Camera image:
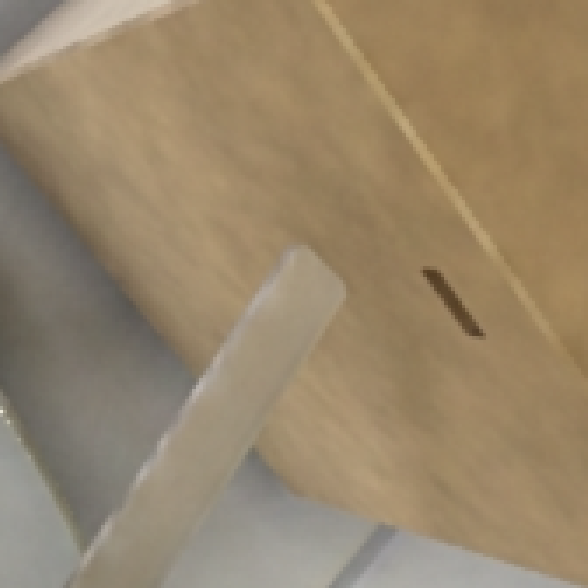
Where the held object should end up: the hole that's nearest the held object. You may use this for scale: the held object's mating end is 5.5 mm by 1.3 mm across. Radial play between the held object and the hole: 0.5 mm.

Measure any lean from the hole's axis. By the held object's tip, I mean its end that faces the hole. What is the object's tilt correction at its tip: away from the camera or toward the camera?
The tip needs 5.6° toward the camera.
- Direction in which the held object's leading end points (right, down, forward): [0.53, -0.79, 0.31]
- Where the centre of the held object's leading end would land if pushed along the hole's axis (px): (378,208)
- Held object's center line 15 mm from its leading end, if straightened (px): (167,420)
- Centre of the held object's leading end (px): (321,266)
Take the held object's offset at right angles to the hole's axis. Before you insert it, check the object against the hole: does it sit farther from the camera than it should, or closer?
Closer
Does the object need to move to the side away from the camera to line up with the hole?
Yes
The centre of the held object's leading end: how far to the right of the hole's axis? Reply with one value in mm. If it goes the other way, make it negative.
-8.2
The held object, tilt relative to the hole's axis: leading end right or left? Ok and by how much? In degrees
10.5° left
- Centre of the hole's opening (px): (453,303)
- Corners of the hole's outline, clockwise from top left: (419,268), (437,268), (487,338), (468,336)
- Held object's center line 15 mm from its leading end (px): (204,442)
